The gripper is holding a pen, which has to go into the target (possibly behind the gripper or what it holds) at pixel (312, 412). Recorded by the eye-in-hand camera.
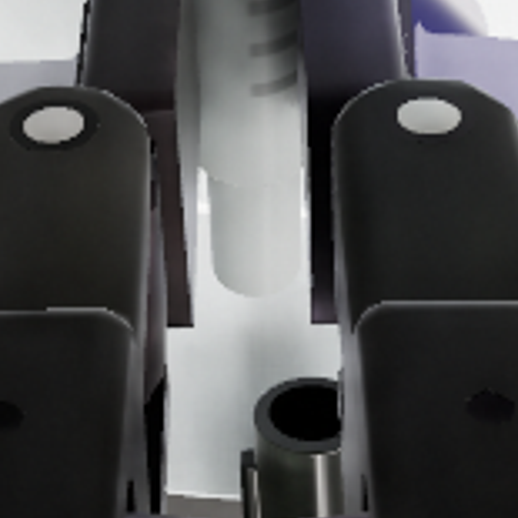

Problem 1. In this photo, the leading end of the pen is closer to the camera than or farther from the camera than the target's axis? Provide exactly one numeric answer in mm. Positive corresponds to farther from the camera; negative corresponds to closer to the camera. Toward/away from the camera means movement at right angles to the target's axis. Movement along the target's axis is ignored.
-2.2

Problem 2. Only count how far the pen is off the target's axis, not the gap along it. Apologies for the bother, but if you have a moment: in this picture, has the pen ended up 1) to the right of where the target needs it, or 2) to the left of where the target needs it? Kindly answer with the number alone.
2

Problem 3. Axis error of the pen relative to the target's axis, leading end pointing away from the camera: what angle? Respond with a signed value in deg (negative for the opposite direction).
+16

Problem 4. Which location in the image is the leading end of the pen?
(256,261)

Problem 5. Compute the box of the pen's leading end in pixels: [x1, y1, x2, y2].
[211, 226, 300, 297]

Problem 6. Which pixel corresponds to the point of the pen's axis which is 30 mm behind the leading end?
(248,46)

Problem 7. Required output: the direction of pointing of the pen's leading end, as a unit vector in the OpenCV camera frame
[0.08, 0.65, 0.75]

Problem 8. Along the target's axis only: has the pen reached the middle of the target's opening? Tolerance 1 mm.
No

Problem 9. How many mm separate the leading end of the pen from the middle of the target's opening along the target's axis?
21.0 mm

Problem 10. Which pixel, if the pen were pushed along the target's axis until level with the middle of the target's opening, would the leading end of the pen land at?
(262,427)
